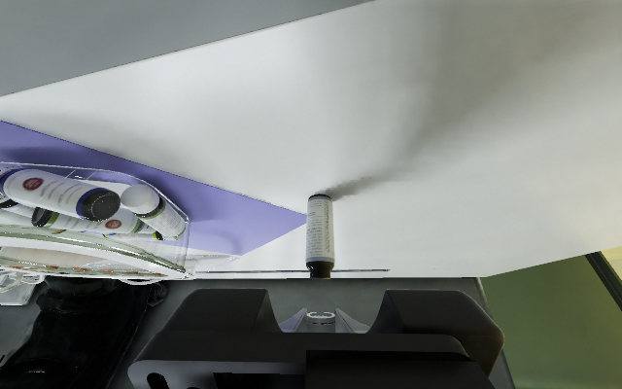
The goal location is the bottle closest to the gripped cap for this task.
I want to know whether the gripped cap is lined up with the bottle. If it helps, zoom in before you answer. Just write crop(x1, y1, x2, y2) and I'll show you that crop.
crop(260, 250, 360, 350)
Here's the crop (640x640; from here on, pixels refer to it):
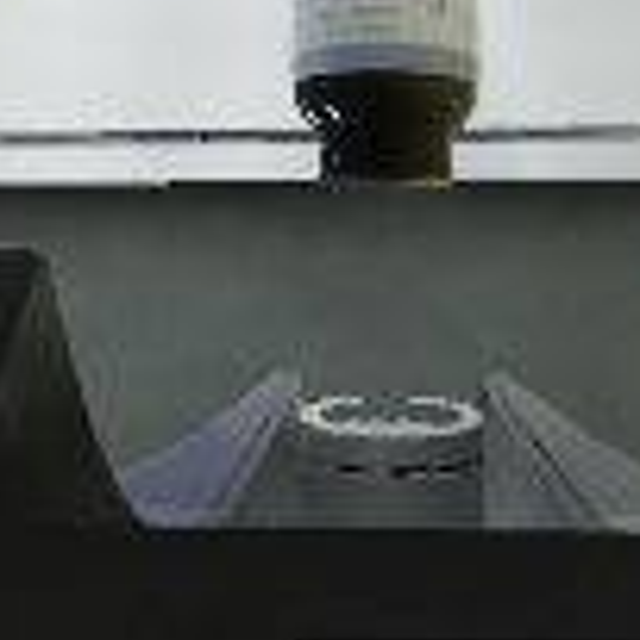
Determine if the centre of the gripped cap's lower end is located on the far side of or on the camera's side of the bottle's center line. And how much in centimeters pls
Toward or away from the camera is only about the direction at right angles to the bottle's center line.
Can't tell exactly from this view: somewhere between 1.30 cm to the camera's side and 1.30 cm to the far side. A closer look or another angle would help.
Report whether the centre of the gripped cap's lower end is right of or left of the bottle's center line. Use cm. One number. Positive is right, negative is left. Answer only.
0.04
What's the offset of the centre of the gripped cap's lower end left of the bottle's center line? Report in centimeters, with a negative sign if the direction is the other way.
-0.04
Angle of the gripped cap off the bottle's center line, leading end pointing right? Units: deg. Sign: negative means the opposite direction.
0
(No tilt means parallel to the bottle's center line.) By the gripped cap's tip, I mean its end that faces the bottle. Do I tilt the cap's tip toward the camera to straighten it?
No.
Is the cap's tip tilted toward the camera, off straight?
Yes.
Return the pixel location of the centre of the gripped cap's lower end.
(390, 414)
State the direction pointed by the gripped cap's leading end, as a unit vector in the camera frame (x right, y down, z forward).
[0.01, -0.93, 0.36]
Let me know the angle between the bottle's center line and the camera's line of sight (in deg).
84 degrees
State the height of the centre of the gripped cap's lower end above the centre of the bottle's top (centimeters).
2.44 cm
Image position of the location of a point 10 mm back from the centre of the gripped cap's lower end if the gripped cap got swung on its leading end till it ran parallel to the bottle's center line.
(391, 520)
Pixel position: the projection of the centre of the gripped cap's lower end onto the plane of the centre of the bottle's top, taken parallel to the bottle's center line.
(389, 182)
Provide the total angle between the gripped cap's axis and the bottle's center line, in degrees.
9 degrees
